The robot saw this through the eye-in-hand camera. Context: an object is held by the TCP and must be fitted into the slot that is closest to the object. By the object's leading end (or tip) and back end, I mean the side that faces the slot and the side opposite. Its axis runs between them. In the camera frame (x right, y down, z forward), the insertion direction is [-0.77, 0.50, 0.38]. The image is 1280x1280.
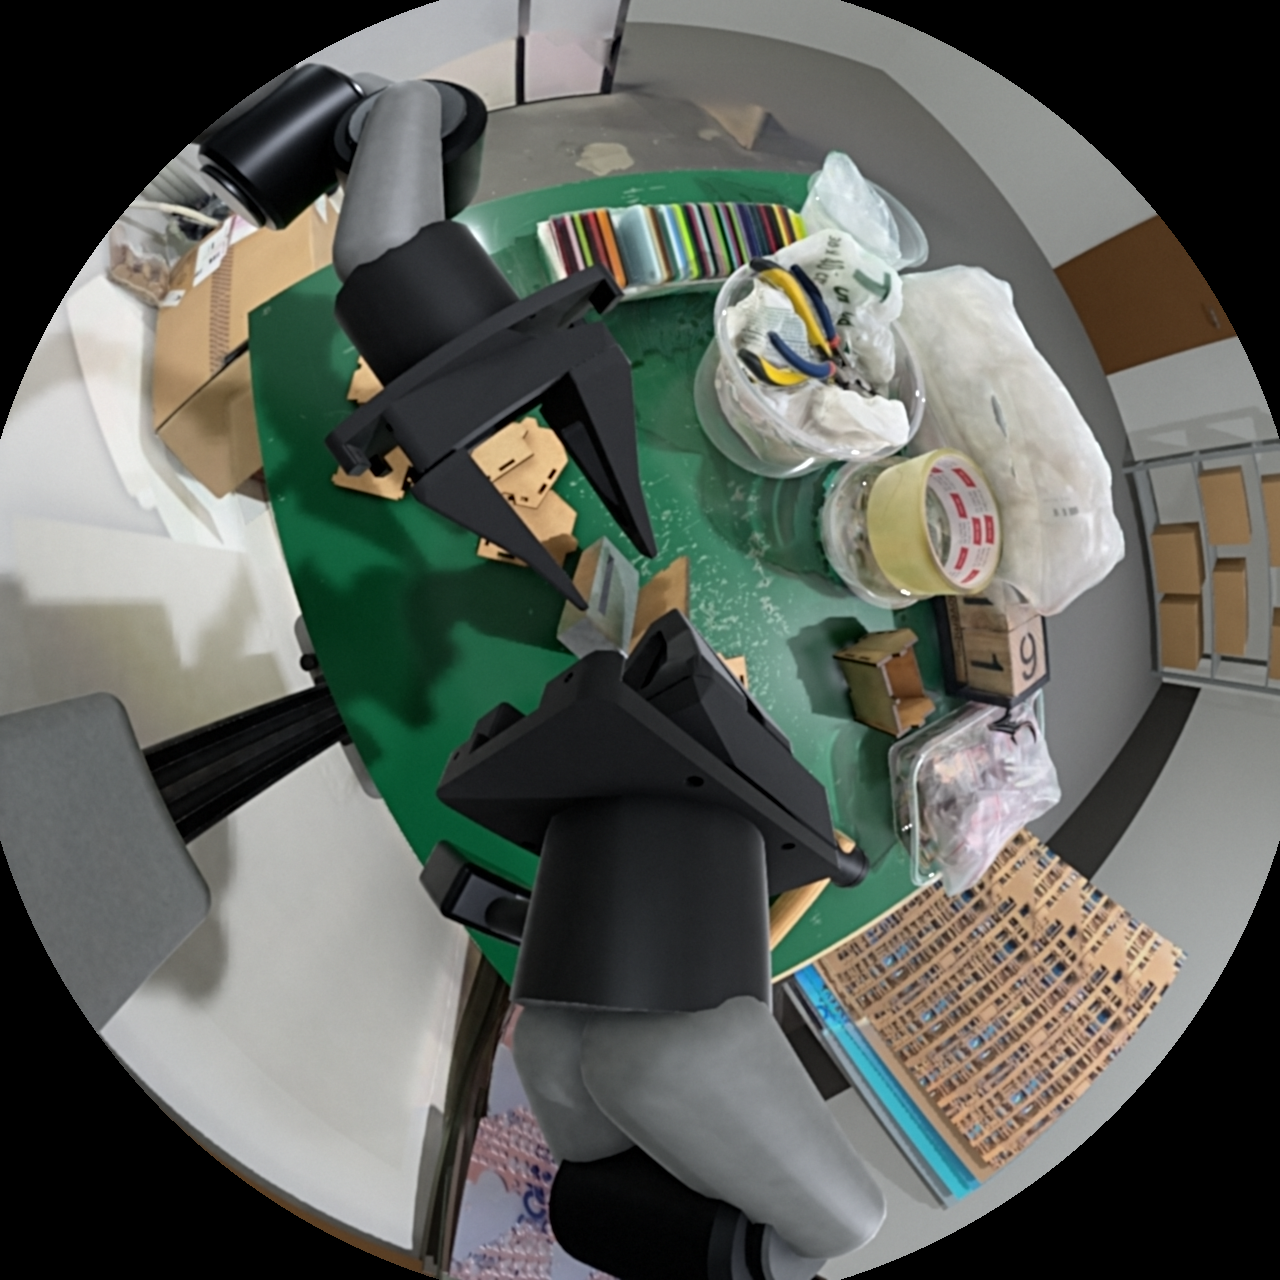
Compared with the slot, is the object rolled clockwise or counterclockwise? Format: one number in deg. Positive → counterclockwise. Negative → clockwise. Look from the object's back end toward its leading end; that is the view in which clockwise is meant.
0.5
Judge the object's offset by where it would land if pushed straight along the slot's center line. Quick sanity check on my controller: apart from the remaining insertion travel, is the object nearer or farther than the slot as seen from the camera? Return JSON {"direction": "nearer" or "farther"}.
{"direction": "nearer"}
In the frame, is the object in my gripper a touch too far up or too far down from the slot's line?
down
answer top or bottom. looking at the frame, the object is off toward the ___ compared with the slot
bottom
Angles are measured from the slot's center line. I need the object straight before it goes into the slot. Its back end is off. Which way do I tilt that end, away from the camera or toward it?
Away from the camera.
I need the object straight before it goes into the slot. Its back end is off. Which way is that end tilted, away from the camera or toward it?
Toward the camera.
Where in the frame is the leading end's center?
(635, 623)
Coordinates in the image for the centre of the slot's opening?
(607, 581)
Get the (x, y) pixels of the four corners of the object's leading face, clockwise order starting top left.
(639, 589), (642, 593), (631, 663), (627, 659)
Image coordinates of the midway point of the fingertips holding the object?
(669, 620)
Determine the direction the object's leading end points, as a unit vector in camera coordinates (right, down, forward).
[-0.73, 0.48, 0.49]
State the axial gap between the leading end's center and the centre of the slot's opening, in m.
0.007 m
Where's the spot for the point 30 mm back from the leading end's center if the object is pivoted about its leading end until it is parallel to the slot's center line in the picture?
(688, 587)
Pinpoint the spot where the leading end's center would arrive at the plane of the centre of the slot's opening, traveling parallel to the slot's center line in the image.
(625, 630)
